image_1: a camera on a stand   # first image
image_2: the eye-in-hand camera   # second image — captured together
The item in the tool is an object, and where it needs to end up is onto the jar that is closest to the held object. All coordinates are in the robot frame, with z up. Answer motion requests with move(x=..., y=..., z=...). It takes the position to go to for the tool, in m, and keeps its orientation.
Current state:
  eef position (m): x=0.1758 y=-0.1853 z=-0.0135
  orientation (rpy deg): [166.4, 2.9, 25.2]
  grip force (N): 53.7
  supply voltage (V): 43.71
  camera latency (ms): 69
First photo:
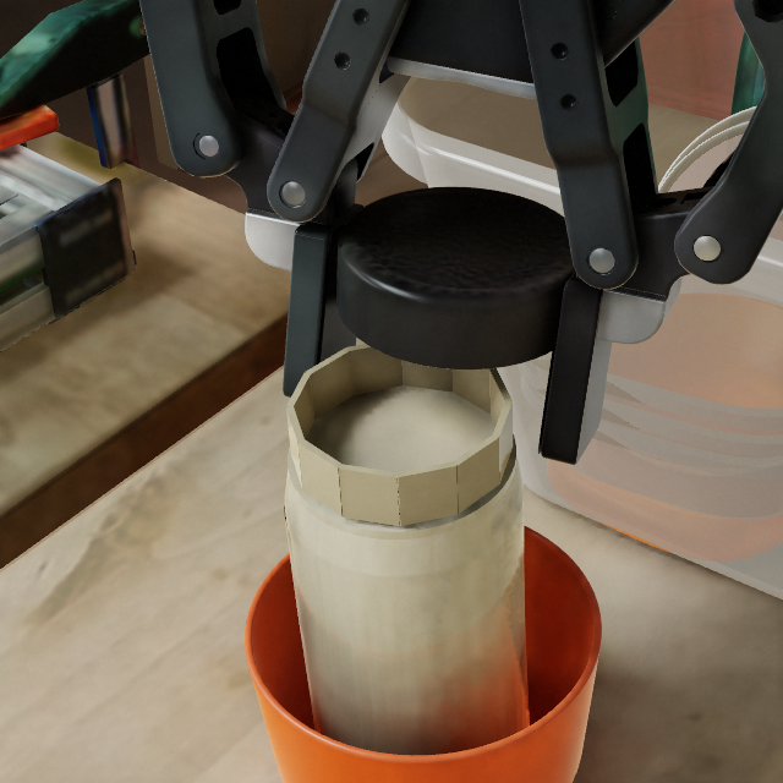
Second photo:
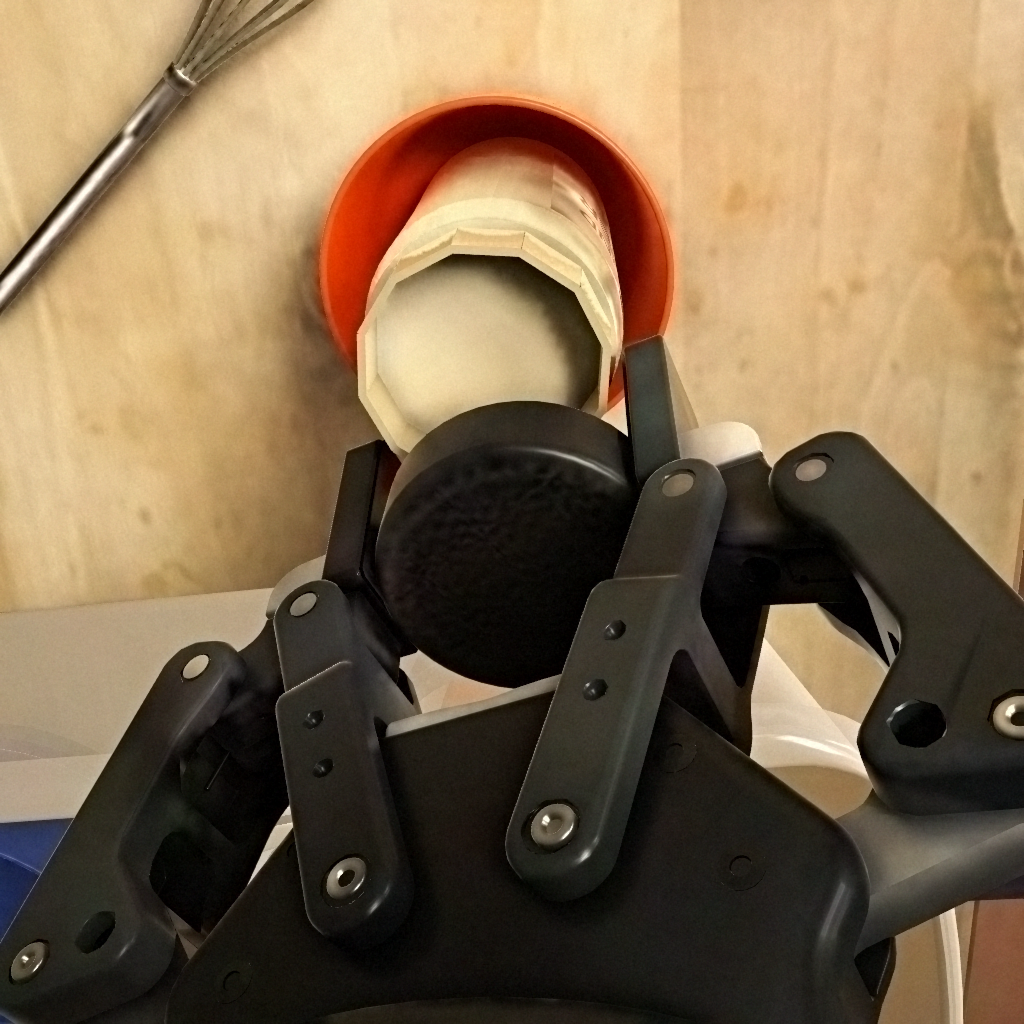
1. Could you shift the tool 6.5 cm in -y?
move(x=0.1758, y=-0.2503, z=-0.0135)
